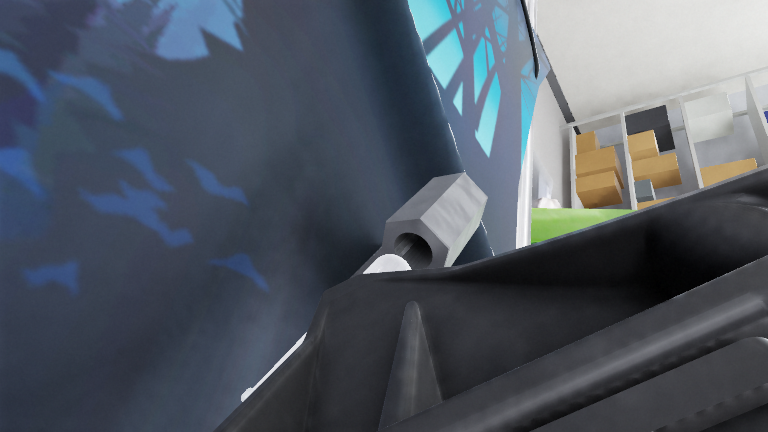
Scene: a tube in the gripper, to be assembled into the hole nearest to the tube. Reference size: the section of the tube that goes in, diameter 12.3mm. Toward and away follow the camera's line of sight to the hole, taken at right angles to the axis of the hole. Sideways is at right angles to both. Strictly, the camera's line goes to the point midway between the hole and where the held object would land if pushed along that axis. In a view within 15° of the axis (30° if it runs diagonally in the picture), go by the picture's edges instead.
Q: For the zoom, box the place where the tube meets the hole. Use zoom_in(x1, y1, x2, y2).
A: zoom_in(350, 210, 450, 310)
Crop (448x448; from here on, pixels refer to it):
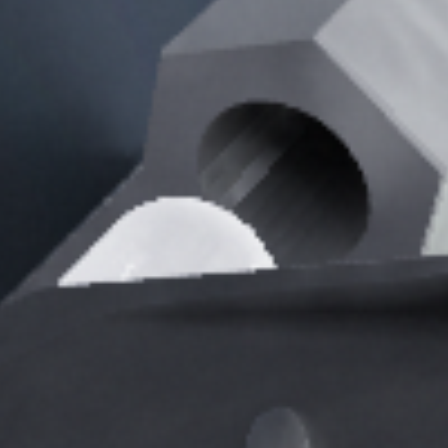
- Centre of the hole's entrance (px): (281, 185)
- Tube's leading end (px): (233, 238)
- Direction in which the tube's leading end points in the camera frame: [0.59, -0.57, 0.58]
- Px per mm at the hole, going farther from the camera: 11.0
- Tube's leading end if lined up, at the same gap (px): (226, 248)
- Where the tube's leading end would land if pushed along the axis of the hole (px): (288, 175)
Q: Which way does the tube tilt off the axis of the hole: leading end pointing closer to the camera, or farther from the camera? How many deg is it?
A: Closer, 15 degrees
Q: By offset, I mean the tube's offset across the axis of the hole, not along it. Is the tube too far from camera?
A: No
